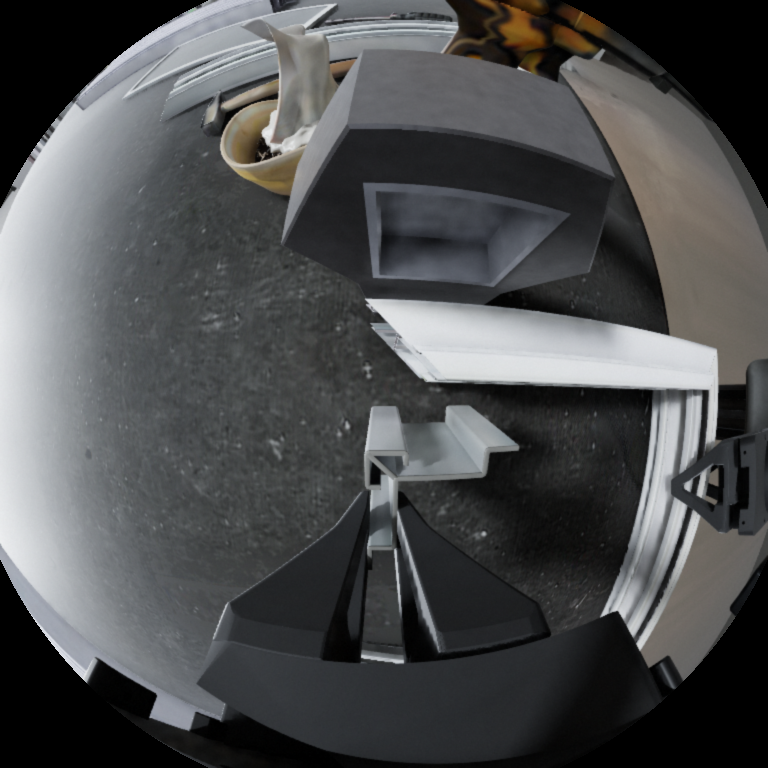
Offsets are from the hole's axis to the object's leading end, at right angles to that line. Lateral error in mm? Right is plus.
-7 mm
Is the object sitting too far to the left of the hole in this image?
Yes
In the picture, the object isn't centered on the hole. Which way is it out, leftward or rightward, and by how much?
Leftward, 7 mm
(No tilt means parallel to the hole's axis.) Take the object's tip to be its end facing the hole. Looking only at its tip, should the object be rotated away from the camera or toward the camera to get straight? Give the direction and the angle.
Away from the camera, 10.1°
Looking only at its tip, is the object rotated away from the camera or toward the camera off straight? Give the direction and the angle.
Toward the camera, 10.1°
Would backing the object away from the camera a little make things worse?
Yes
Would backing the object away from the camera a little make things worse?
Yes
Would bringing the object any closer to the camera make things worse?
No
